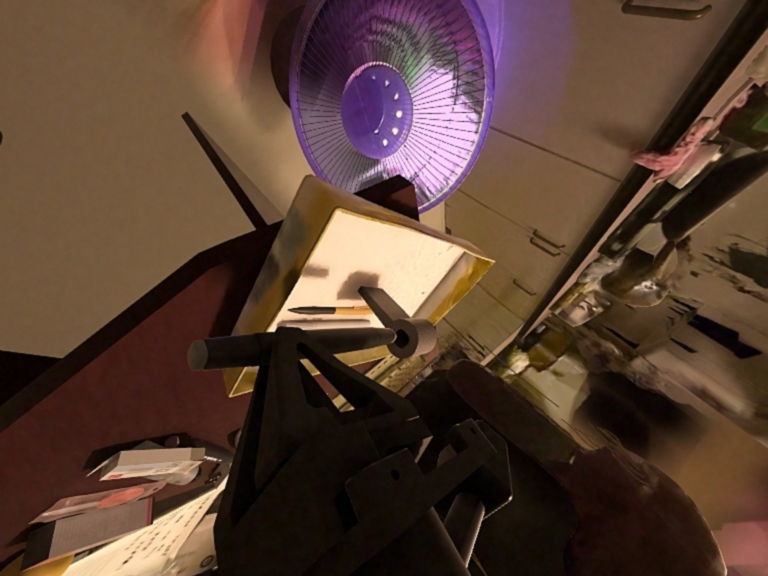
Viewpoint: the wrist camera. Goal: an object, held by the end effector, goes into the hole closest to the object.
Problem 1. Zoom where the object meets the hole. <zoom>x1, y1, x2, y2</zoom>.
<zoom>330, 290, 440, 400</zoom>
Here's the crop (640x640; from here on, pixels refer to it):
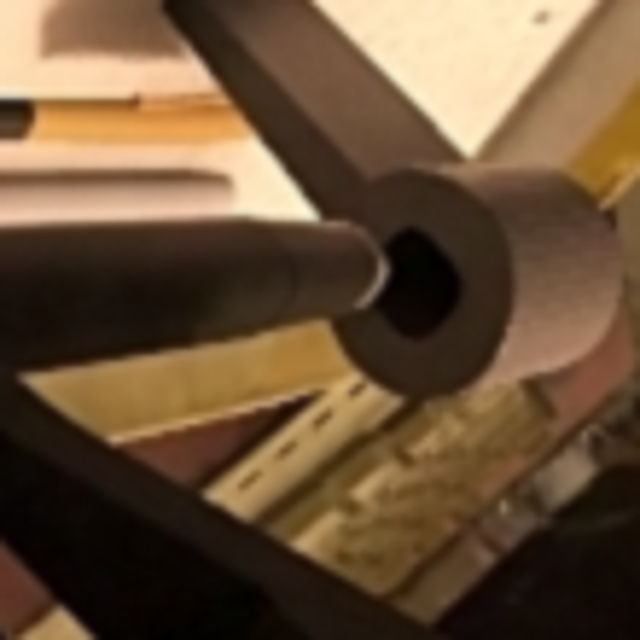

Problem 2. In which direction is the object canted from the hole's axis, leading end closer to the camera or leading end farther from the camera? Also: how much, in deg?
0°

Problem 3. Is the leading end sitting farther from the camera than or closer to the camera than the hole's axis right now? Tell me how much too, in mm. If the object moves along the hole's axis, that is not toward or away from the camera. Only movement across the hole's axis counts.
closer, 9.3 mm

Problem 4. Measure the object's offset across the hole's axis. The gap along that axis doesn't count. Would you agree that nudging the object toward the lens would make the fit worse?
Yes

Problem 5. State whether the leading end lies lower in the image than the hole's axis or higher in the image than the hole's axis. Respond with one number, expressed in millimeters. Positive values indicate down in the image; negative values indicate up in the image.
-4.0

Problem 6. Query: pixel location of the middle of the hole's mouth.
(413, 284)

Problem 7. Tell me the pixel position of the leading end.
(354, 266)

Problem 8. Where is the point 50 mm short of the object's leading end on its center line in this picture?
(124, 289)

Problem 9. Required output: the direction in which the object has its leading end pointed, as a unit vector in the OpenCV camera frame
[0.59, 0.09, 0.80]

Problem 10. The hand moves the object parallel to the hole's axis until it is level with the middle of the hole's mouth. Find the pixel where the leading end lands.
(456, 252)
